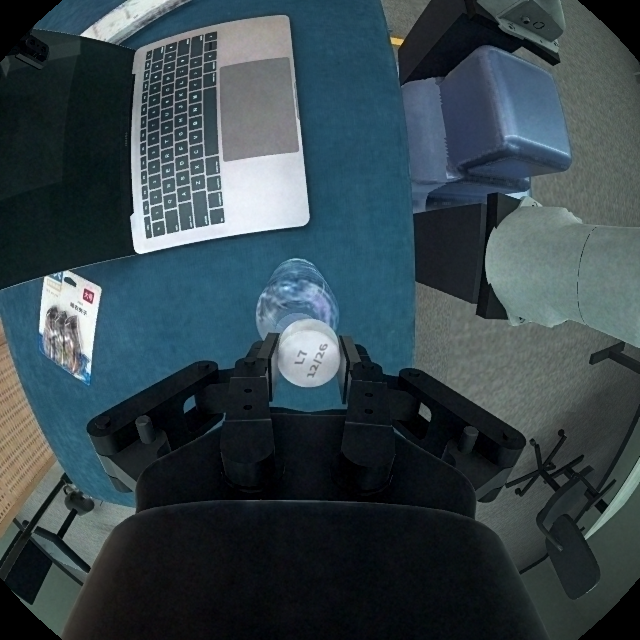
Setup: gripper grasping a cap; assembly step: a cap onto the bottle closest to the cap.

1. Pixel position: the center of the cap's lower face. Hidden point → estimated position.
[308, 346]
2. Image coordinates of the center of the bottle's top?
[297, 335]
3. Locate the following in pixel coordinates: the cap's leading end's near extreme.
[306, 318]
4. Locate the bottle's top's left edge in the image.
[274, 337]
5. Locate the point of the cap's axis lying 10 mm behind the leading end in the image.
[308, 354]
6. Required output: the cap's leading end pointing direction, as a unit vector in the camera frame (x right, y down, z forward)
[-0.03, -0.31, 0.95]
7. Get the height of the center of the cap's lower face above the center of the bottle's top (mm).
5.0
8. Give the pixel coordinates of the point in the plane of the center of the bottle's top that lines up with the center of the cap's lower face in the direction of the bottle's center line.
[308, 343]
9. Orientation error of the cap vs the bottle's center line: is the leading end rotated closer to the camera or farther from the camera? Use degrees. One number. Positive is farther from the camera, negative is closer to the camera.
-2
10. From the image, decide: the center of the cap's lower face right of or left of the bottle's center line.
right
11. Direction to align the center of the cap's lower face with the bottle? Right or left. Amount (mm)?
5.5 mm left
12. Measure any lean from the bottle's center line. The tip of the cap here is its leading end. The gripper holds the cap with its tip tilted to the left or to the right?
The tip is tilted to the right.
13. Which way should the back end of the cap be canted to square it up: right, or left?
It should be canted right.
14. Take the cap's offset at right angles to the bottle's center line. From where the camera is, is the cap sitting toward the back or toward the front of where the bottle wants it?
back
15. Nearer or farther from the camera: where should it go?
nearer
